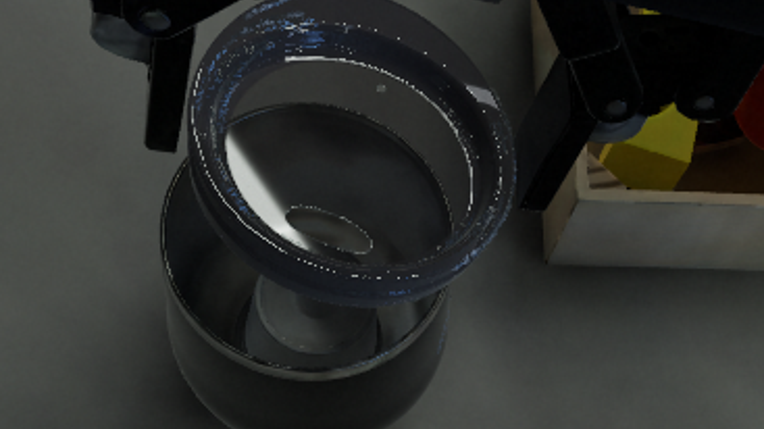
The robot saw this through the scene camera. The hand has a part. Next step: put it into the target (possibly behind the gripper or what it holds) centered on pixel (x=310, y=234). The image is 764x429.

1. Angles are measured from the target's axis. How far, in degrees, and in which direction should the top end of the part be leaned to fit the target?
9.6° to the left

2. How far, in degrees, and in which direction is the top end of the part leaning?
9.6° to the right

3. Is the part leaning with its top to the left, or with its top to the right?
Top to the right

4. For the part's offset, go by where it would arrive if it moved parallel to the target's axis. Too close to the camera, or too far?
Too close.

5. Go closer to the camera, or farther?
Farther.

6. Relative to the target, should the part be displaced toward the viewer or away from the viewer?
Away from the viewer

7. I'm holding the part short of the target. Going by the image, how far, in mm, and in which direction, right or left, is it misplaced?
8.5 mm, right

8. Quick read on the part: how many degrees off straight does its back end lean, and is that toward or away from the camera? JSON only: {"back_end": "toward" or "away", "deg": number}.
{"back_end": "away", "deg": 11.8}

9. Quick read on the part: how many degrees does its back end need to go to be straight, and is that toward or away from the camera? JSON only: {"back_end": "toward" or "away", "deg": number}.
{"back_end": "toward", "deg": 11.8}
